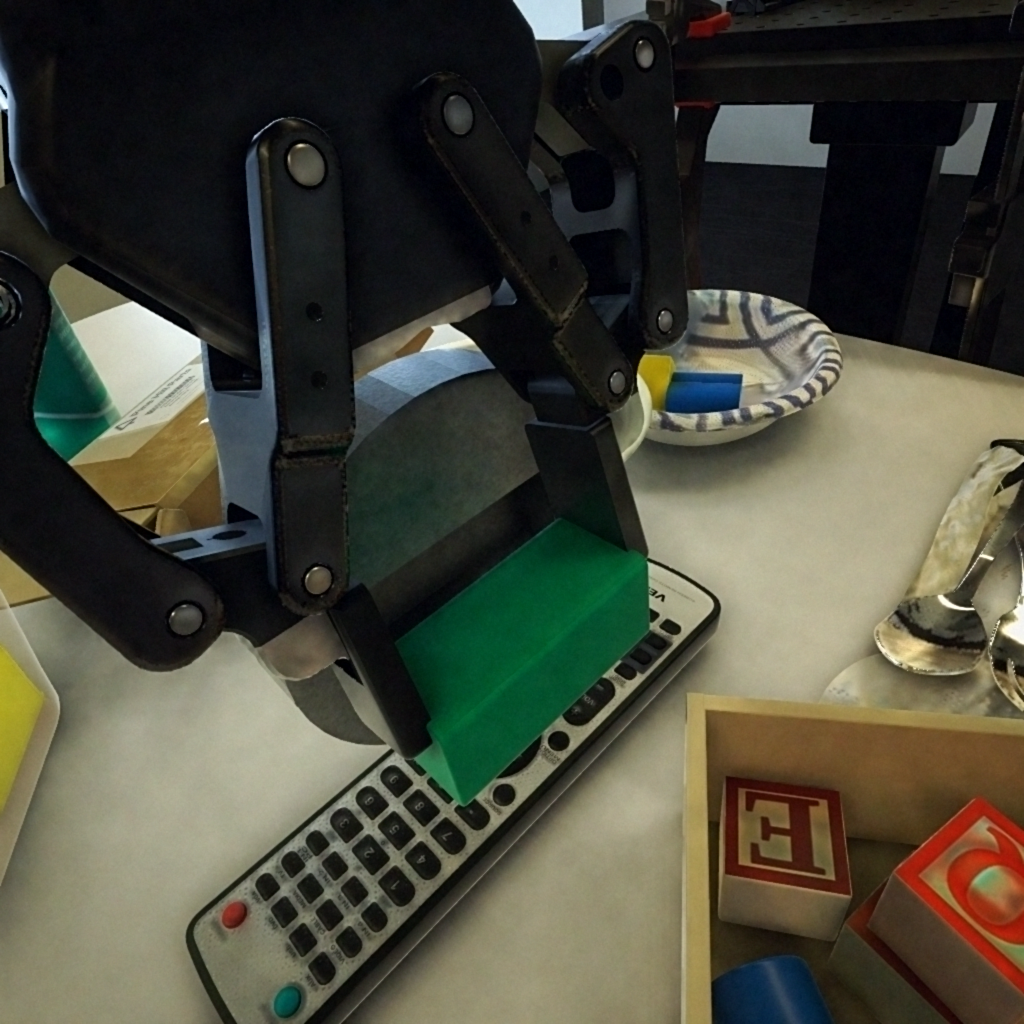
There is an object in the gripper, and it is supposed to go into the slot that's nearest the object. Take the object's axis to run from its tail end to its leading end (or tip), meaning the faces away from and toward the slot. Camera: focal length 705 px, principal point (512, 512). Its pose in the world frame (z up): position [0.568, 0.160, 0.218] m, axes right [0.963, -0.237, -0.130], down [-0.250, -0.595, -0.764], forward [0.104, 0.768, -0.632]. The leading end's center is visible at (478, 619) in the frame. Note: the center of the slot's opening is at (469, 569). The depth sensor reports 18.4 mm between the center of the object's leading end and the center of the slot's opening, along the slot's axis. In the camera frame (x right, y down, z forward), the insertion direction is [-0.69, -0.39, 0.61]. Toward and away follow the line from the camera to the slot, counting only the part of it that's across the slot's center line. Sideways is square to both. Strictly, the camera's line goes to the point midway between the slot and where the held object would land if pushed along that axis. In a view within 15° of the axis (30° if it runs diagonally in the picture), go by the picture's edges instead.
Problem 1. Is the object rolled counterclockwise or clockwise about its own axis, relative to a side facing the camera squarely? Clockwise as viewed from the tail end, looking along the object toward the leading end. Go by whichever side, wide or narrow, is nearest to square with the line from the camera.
clockwise
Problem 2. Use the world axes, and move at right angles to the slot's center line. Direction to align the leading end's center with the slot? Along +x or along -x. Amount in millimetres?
+x, 10.6 mm
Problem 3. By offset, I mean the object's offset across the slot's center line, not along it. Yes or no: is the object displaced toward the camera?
Yes
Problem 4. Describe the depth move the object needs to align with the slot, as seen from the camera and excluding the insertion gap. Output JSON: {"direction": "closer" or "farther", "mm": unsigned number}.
{"direction": "farther", "mm": 9.7}
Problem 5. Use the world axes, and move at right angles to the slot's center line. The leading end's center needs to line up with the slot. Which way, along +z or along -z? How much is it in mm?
-z, 4.5 mm
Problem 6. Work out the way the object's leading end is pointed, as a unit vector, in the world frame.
[-0.50, 0.87, -0.01]
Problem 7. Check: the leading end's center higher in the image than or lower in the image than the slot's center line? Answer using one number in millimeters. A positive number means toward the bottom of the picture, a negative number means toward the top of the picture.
8.8
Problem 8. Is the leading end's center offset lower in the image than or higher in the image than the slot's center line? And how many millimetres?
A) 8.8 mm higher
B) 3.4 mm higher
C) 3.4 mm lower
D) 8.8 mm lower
D
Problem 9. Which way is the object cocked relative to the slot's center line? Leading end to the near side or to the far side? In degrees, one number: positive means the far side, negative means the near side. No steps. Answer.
1
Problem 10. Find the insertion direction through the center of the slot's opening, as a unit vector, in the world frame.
[-0.50, 0.87, 0.00]
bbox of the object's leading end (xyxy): [358, 511, 569, 735]
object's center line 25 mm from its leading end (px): (555, 675)
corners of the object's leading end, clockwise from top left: (358, 664), (560, 511), (569, 584), (389, 735)
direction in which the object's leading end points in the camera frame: [-0.69, -0.38, 0.62]
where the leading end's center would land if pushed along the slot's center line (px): (430, 583)
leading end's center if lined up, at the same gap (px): (518, 602)
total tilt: 1 degree
